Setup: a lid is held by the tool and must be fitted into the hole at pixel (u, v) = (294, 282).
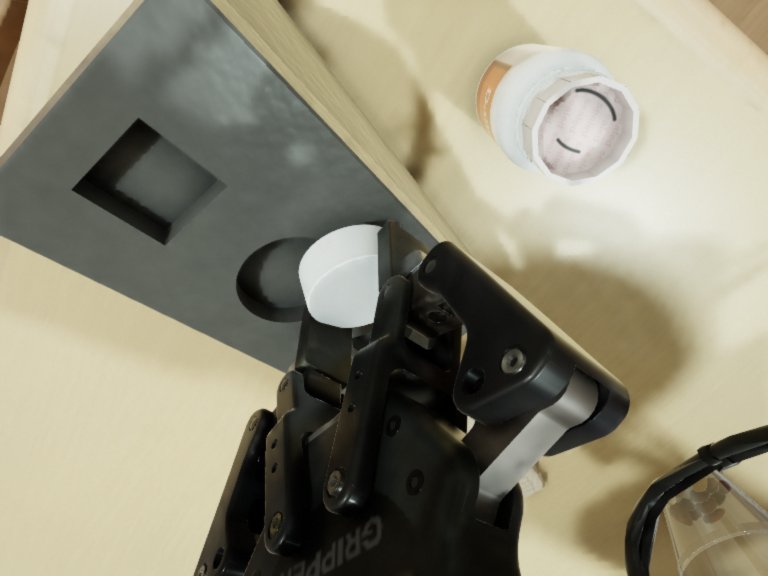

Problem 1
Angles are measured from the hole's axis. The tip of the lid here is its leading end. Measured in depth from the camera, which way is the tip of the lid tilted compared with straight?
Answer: Toward the camera
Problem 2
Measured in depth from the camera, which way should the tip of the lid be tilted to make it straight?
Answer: Away from the camera
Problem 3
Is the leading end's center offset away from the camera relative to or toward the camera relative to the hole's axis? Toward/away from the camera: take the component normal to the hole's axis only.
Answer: Toward
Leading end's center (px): [351, 264]
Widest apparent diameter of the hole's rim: 114 px
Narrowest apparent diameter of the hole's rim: 84 px
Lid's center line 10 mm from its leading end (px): [358, 282]
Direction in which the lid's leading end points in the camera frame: [-0.30, -0.75, 0.59]
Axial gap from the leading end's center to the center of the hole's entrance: 7.6 mm
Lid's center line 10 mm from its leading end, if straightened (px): [357, 279]
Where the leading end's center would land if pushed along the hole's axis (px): [347, 253]
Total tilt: 8.8°
